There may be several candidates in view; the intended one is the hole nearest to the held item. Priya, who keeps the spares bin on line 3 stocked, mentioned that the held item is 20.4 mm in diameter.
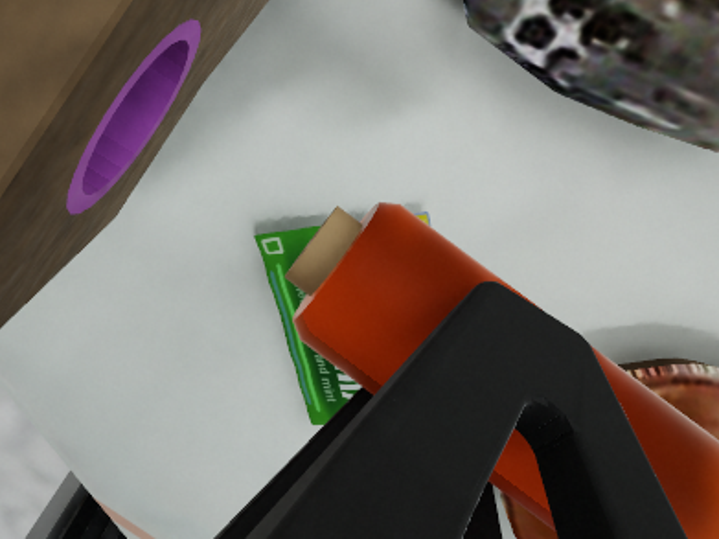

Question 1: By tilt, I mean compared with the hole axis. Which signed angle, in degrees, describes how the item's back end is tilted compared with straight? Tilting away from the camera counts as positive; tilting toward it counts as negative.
-5°
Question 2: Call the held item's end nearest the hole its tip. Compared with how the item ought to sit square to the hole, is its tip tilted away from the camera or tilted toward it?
Away from the camera
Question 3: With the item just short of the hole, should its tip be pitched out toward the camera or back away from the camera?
Out toward the camera
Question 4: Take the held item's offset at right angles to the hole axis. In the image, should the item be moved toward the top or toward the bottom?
Top
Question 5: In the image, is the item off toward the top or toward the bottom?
Bottom
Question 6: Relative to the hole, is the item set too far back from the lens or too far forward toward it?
Too far forward toward the lens, 2.6 mm.
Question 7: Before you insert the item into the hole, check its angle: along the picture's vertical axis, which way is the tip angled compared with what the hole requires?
Up
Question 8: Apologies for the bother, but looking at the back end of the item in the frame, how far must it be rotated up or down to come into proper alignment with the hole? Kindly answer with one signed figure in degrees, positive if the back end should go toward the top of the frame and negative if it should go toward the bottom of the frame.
+4°
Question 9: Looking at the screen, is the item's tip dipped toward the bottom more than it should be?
No
